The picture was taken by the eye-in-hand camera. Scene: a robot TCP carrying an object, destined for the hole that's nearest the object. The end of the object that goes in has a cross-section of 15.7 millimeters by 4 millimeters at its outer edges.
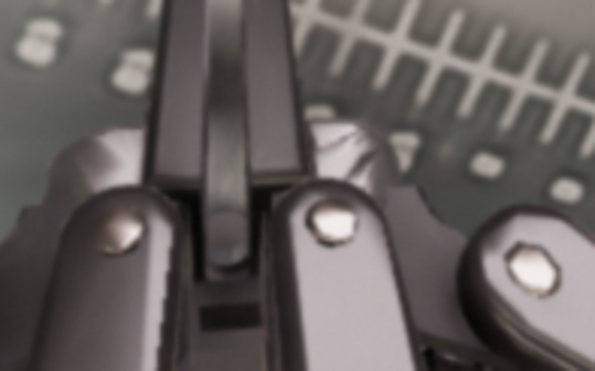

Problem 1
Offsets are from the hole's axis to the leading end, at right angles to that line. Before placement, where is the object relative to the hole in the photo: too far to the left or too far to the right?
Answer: It's too far to the left.
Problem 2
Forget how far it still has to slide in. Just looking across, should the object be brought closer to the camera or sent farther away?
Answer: closer
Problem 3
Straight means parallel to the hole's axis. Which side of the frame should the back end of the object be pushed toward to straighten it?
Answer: Left
